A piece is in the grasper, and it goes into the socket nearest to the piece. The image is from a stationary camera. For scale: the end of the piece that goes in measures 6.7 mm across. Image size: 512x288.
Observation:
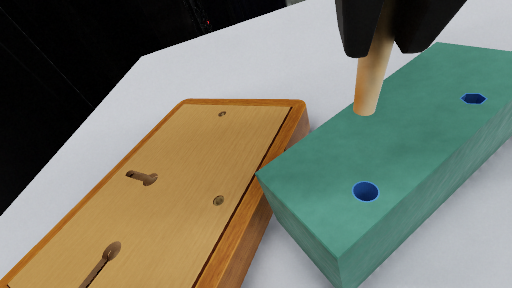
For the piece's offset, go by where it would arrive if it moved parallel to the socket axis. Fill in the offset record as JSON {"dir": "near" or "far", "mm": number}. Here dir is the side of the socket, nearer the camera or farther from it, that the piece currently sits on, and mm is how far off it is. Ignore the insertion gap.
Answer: {"dir": "far", "mm": 2}

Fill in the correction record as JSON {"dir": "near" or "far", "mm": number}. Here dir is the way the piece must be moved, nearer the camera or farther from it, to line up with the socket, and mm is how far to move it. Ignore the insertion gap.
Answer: {"dir": "near", "mm": 2}

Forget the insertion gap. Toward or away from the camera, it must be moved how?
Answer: Toward the camera

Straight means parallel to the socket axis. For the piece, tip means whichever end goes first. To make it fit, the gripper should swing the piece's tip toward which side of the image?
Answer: Right
